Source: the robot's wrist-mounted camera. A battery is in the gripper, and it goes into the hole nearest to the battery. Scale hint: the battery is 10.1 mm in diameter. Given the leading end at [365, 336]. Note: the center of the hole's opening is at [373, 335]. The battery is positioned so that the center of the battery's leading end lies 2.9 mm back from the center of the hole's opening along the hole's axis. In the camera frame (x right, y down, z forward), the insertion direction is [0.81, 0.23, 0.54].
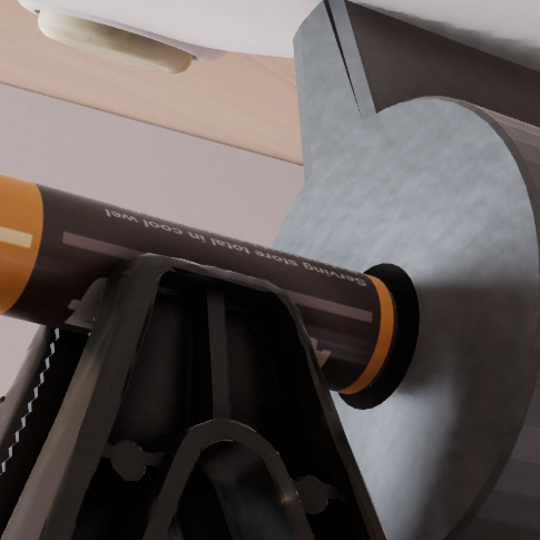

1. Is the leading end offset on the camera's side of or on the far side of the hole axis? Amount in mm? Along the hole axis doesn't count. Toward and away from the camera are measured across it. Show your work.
Leading end at [365, 336], hole at [373, 335]
Gap along the axis ≈ 2.9 mm
Pushed straight in, it lands at [393, 343]
Its miss has a component of 21.4 px towards the camera
Scale that way ≈ 6.67 px/mm
Offset = 21.4 / 6.67 = 3.2 mm
Answer: Camera's side, 3.2 mm
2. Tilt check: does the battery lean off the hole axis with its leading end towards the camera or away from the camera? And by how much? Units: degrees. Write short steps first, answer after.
If it were straight, the battery would be seen about 56° from end-on
It's seen about 56° from end-on
Its tail end leans 56 - 56 = 0°
Answer: 0 degrees
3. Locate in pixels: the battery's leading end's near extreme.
[399, 345]
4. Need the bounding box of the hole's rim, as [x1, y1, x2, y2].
[329, 263, 419, 409]
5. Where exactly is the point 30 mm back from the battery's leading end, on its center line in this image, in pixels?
[44, 255]
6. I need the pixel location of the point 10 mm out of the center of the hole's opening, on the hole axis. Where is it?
[277, 312]
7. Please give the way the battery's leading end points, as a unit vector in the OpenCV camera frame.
[0.81, 0.24, 0.54]
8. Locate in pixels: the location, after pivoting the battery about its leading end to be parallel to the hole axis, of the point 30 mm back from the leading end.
[44, 257]
